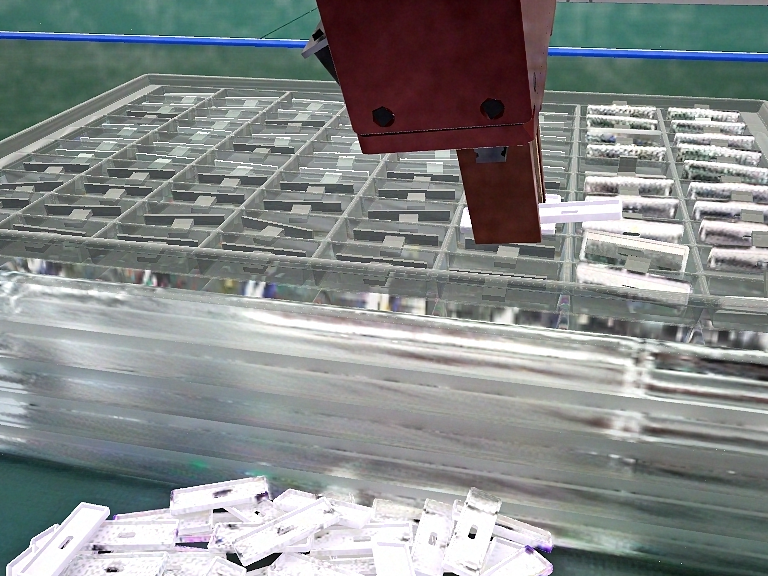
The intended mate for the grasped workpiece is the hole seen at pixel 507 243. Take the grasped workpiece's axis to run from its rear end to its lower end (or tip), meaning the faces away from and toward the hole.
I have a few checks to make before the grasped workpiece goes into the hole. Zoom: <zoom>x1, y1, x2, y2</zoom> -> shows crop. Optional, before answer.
<zoom>378, 90, 768, 480</zoom>
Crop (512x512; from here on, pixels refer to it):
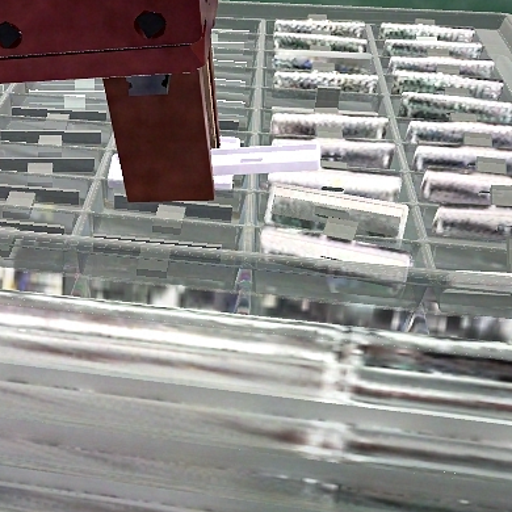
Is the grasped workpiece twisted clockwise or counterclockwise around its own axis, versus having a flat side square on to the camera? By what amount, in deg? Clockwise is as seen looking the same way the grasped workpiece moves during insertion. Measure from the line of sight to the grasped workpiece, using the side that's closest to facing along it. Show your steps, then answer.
Across its lower end, its midline runs from (185, 169) to (320, 161)
Square to the camera, that would run from (184, 171) to (320, 159)
So it's rolled about 6° clockwise
So: 6° clockwise
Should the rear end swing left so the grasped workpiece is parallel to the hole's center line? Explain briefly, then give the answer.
Lower end at (251, 165)
10 mm back along its center line: (248, 131)
If it were straight, that would be at (255, 131)
The difference has a component of 6.2 px left
At about 3.83 px/mm, that's 6.2 / 3.83 = 1.6 mm
Its rear end leans asin(1.6 / 10) = 9° that way, so its lower end points right
So: No
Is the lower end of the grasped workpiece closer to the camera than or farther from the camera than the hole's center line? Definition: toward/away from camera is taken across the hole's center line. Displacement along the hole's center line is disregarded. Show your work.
Lower end at (251, 165), hole at (169, 201)
Gap along the axis ≈ 9.9 mm
Pushed straight in, it lands at (247, 198)
Its miss has a component of 8.2 px farther from the camera
Scale that way ≈ 1.51 px/mm
Offset = 8.2 / 1.51 = 5.4 mm
So: Farther
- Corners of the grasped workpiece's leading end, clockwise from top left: (187, 160), (320, 153), (320, 171), (182, 178)
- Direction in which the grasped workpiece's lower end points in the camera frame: [0.18, 0.88, 0.45]
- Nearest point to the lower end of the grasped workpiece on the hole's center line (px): (171, 168)
